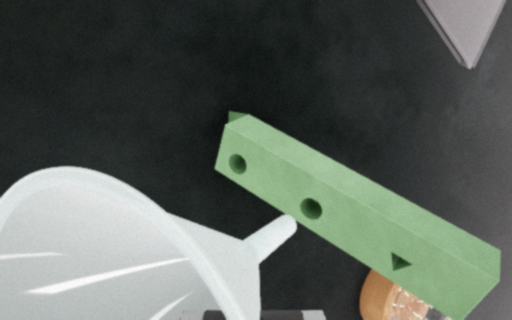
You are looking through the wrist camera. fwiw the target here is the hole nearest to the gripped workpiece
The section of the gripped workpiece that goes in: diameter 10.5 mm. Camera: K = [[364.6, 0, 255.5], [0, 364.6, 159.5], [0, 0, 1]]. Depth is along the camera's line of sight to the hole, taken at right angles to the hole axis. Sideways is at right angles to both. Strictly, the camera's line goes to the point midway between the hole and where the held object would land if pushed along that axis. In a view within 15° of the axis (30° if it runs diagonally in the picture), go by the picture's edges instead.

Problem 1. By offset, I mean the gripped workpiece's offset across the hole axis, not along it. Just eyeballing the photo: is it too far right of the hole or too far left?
It's too far left.
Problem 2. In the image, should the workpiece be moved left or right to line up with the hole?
Right
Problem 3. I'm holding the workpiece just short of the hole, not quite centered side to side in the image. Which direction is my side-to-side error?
Leftward.
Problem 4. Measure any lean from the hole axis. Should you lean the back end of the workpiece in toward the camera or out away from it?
away
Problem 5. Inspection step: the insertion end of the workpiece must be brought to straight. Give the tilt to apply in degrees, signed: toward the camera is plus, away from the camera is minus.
12°
